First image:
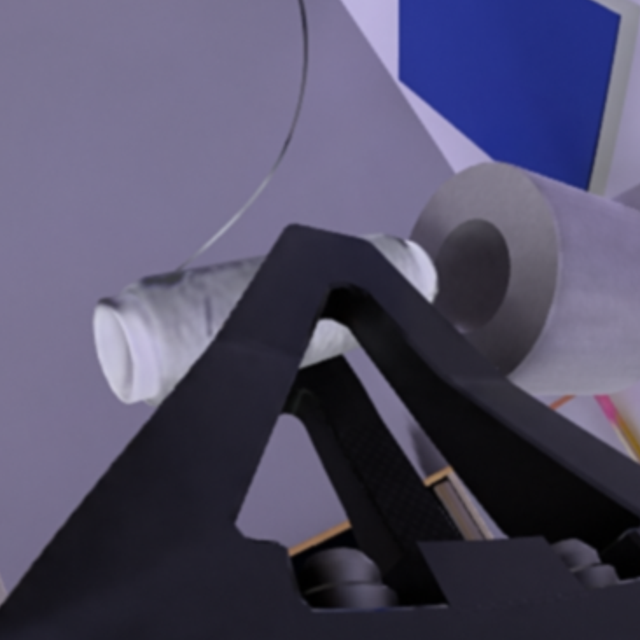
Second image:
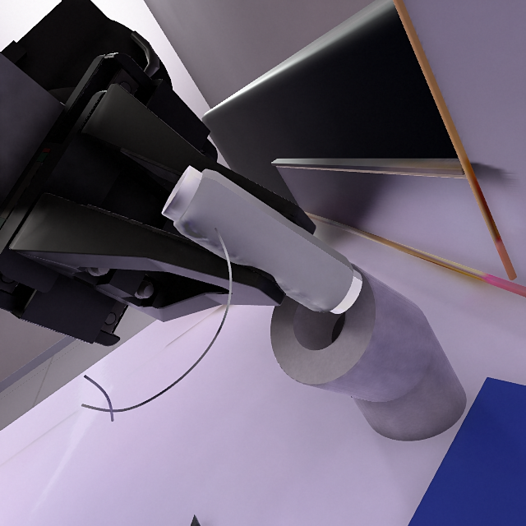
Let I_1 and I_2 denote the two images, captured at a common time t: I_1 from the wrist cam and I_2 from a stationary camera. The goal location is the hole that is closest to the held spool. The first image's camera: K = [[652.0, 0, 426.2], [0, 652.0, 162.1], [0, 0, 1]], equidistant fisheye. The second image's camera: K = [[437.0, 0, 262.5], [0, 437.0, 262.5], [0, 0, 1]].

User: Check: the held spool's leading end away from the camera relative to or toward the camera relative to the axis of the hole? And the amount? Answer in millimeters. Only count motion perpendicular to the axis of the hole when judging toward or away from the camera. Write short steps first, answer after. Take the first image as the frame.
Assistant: The first image: leading end at (408, 278), hole at (468, 275)
The second image: leading end at (345, 292), hole at (318, 318)
Let g be the gap along the axis, d the offset away from the first image's camera, and s the offset downward in the first image
s ≈ 2.5 mm
In the first image it looks 10.8 mm out along the axis: 0.75 g + 0.66 d - 0.01 s = 10.8
In the second image it looks -4.4 mm out along the axis: 0.63 g - 0.59 d + 0.51 s = -4.4
Solving: g = 3.1 mm, d = 12.9 mm
Answer: Away, 12.9 mm
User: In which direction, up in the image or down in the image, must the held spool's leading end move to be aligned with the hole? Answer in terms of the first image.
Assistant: Up
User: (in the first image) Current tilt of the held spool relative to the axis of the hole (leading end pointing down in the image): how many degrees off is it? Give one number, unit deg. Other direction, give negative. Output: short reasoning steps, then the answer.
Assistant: Leading end at (408, 278)
50 mm back along its center line: (164, 341)
If it were straight, that would be at (144, 222)
The difference has a component of 106.0 px down in the image
At about 6.88 px/mm, that's 106.0 / 6.88 = 15.4 mm
Its back end leans asin(15.4 / 50) = 18° that way, so its leading end points up in the image
Answer: -18
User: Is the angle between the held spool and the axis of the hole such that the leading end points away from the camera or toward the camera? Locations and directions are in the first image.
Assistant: Away
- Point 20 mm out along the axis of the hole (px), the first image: (373, 256)
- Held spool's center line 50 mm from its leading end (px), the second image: (202, 204)
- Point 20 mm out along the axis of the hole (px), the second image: (277, 300)
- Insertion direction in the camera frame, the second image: [0.67, 0.34, 0.66]
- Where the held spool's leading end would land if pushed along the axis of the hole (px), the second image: (350, 295)
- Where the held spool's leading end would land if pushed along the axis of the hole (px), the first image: (421, 280)
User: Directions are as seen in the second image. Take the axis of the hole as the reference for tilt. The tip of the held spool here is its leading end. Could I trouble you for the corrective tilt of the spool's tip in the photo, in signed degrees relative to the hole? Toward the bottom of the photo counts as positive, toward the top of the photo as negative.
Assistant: -4°
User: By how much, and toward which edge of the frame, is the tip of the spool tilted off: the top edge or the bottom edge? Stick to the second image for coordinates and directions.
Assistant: 4° toward the bottom edge
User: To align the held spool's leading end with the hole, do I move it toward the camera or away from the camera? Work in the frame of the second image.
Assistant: Away
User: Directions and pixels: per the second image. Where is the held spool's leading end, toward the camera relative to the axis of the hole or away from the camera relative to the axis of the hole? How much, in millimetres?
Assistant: Toward, 7.6 mm
